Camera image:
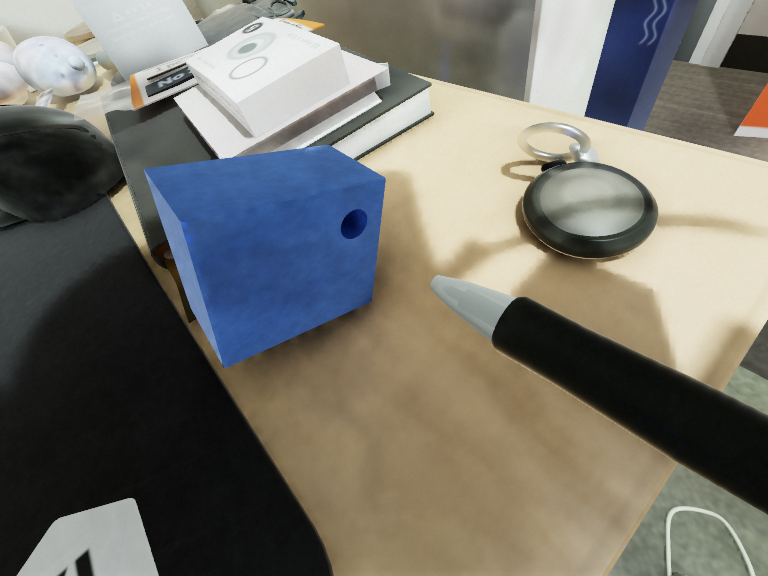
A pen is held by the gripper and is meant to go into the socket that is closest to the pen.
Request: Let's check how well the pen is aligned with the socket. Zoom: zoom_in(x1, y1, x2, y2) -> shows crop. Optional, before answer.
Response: zoom_in(300, 110, 620, 430)
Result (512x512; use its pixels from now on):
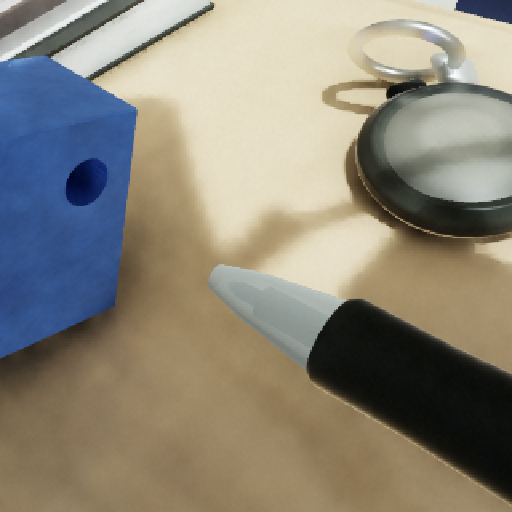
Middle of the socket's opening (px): [87, 183]
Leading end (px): [216, 276]
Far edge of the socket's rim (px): [101, 193]
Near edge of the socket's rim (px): [71, 171]
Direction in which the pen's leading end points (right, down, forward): [-0.69, -0.43, 0.58]
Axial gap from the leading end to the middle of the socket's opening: 30.6 mm
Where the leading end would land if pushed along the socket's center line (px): [83, 176]
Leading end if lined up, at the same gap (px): [218, 282]
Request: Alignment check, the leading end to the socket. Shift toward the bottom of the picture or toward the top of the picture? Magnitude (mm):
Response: Down, 0.5 mm
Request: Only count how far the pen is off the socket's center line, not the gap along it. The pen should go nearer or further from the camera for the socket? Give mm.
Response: Further, 1.5 mm.
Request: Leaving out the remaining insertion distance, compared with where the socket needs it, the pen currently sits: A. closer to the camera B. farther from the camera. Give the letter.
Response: A
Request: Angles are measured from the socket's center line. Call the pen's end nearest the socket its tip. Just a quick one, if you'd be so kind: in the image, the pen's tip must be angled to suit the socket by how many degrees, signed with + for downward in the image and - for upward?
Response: -7°
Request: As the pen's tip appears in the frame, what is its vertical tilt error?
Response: Tip tilted down
